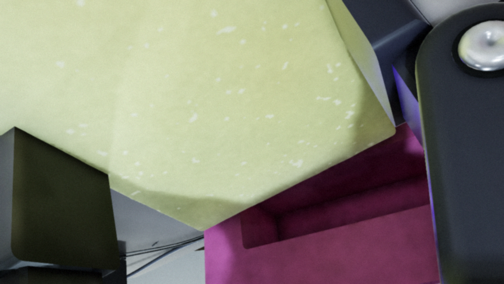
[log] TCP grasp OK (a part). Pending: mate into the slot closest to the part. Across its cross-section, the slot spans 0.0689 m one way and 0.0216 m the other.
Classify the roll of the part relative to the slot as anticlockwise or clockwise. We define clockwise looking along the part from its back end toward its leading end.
Anticlockwise
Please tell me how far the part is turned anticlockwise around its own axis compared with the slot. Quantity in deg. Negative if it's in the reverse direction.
11
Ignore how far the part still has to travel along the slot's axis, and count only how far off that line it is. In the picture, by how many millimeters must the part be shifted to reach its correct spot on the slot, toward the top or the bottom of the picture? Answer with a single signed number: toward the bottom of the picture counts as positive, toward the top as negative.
+9.2 mm
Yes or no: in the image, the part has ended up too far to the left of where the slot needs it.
Yes
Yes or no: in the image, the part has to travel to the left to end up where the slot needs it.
No
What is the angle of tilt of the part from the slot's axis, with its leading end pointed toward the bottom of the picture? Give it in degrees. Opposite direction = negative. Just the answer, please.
1
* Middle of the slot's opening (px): [333, 193]
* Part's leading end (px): [283, 161]
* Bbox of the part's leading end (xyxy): [192, 87, 399, 234]
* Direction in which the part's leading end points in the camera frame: [0.46, 0.45, 0.77]
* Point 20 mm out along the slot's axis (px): [312, 170]
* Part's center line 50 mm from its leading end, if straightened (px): [189, 71]
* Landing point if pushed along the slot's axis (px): [296, 174]
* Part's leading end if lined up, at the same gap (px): [322, 181]
